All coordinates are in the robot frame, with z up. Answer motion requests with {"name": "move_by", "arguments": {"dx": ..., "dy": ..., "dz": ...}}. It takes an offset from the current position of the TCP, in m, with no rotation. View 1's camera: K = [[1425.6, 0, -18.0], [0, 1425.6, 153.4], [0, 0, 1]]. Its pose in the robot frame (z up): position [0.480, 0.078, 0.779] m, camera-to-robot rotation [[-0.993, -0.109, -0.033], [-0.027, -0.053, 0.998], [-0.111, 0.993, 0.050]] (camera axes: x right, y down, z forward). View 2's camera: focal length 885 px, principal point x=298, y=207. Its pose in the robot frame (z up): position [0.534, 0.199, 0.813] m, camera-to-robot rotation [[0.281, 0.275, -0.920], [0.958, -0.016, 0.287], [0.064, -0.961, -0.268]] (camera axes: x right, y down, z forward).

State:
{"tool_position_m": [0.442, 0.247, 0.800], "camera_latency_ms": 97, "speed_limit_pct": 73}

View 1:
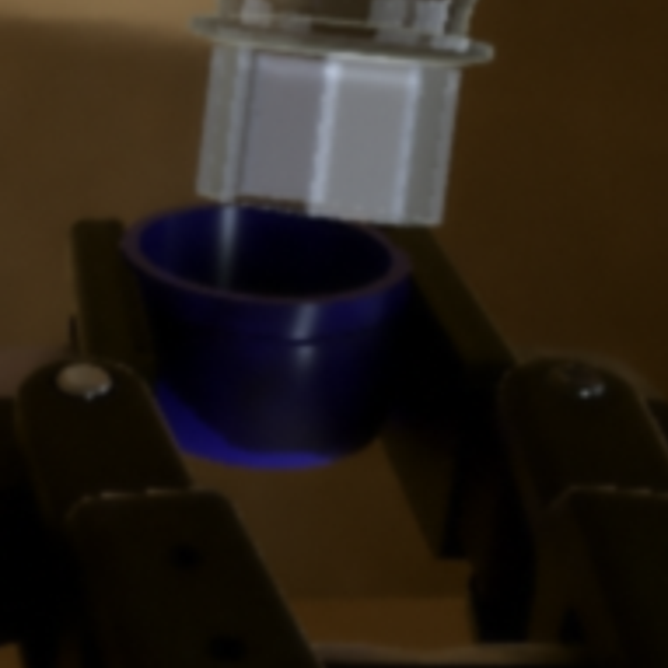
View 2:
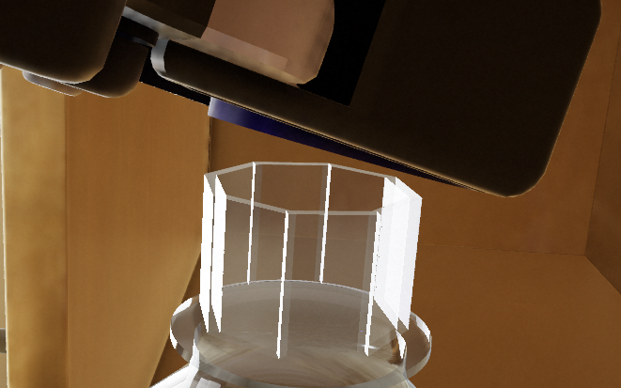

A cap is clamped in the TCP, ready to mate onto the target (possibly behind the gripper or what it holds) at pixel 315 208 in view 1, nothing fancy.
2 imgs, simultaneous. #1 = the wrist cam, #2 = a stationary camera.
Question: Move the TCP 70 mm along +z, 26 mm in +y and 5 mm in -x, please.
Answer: {"name": "move_by", "arguments": {"dx": -0.005, "dy": 0.026, "dz": 0.070}}
